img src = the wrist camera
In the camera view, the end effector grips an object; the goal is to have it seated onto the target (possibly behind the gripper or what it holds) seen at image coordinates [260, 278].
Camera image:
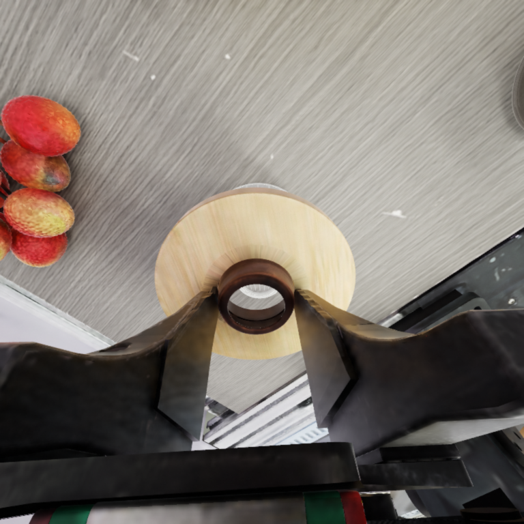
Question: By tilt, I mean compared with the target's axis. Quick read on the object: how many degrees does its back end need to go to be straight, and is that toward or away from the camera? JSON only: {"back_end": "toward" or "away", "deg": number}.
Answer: {"back_end": "toward", "deg": 2.2}

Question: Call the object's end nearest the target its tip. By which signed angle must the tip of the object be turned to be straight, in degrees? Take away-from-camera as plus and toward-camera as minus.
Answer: +2.2°

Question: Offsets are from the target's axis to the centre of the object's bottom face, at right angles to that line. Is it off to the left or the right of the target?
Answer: left

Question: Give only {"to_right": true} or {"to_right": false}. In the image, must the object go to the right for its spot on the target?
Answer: {"to_right": true}
